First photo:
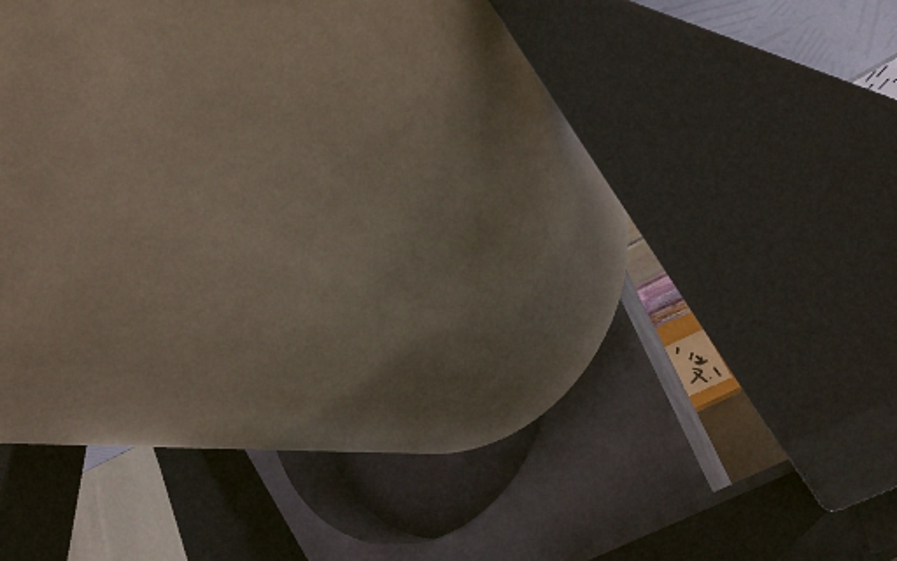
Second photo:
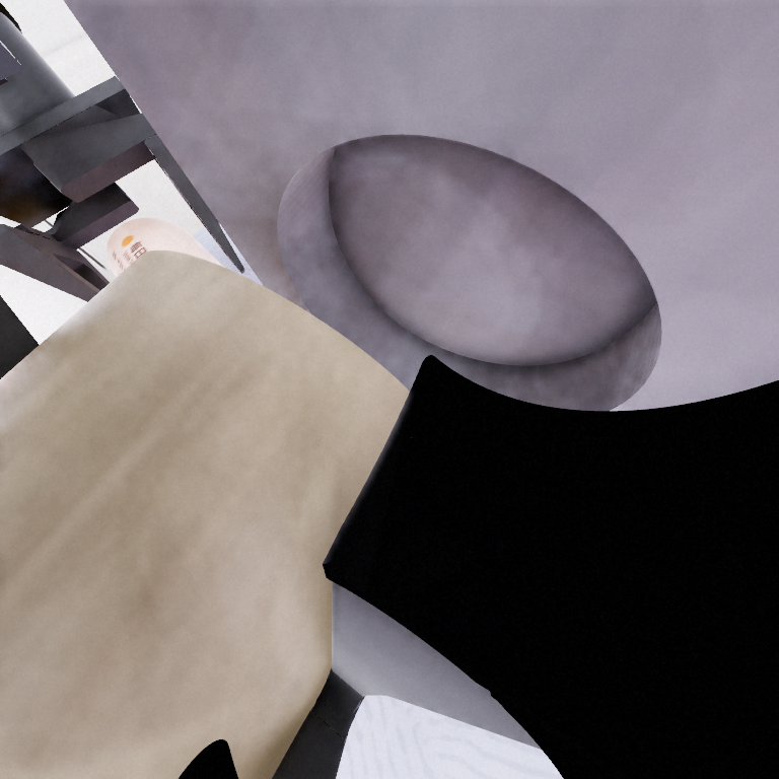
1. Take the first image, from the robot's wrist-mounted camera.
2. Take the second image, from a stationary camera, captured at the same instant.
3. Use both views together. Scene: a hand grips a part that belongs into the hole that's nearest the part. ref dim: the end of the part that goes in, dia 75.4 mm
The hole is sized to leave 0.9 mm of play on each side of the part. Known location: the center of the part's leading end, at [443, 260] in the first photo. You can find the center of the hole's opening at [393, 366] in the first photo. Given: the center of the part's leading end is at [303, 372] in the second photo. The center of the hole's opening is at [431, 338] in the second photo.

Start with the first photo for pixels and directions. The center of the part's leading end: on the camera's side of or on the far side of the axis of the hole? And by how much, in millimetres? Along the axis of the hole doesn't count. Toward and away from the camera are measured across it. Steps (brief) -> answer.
The first photo: leading end at [443, 260], hole at [393, 366]
The second photo: leading end at [303, 372], hole at [431, 338]
Let g be the gap along the axis, d the offset away from the first photo's camera, and s the offset downward in the first photo
s ≈ -24.7 mm
In the first photo it looks -4.3 mm out along the axis: 0.59 g + 0.8 d + 0.11 s = -4.3
In the second photo it looks 22.2 mm out along the axis: 0.86 g + 0.25 d - 0.45 s = 22.2
Solving: g = 17.1 mm, d = -14.6 mm
So: 14.6 mm to the camera's side
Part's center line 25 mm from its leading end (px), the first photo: [368, 221]
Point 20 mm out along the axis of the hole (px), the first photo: [337, 352]
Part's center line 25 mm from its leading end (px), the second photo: [243, 460]
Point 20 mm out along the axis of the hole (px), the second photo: [391, 414]
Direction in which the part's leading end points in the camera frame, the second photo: [0.46, -0.83, 0.32]
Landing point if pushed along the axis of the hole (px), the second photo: [338, 321]
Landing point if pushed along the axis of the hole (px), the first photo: [483, 282]
